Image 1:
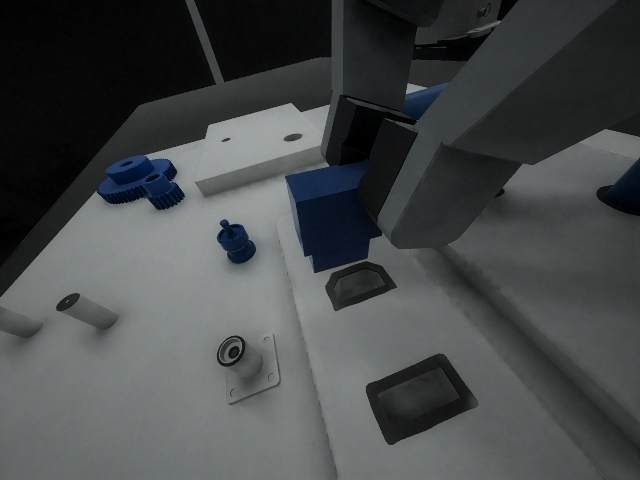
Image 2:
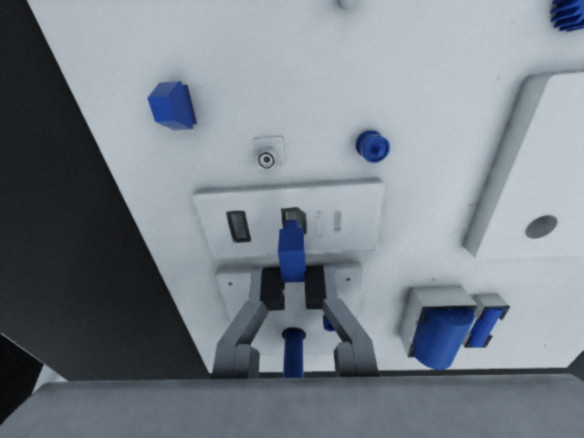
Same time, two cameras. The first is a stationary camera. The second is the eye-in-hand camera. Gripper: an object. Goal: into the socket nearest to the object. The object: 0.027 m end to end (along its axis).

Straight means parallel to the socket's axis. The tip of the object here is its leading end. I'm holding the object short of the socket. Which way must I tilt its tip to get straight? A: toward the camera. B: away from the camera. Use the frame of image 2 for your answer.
B
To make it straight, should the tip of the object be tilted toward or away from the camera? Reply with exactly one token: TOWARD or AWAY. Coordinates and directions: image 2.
AWAY
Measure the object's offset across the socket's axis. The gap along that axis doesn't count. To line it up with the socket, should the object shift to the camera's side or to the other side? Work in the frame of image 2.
the other side
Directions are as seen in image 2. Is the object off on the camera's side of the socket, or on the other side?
the camera's side
